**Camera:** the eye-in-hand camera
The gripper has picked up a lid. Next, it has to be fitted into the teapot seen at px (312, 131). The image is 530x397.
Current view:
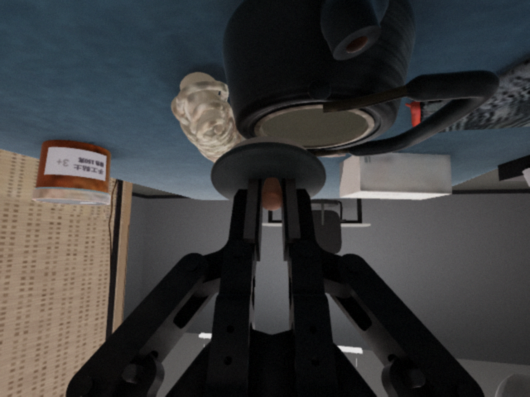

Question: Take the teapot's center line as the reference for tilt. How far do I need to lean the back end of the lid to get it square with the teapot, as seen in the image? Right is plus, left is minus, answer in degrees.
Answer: -1.8°
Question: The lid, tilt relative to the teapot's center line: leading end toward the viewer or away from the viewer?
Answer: Away
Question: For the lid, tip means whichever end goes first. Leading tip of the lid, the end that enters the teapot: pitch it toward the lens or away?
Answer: Toward the lens
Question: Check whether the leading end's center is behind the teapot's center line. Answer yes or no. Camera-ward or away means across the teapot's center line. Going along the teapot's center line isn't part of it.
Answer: Yes
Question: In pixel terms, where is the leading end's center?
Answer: (268, 164)
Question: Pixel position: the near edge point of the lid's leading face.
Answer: (264, 135)
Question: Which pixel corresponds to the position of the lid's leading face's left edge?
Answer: (225, 165)
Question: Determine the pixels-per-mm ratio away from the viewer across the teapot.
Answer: 0.7
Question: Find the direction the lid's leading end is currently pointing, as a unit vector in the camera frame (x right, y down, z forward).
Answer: [0.01, -0.88, 0.47]
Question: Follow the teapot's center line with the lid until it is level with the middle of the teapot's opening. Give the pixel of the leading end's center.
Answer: (268, 140)
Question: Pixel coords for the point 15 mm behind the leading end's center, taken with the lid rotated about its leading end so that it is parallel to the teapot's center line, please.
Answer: (268, 190)
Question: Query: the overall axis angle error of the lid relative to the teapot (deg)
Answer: 21.0 deg
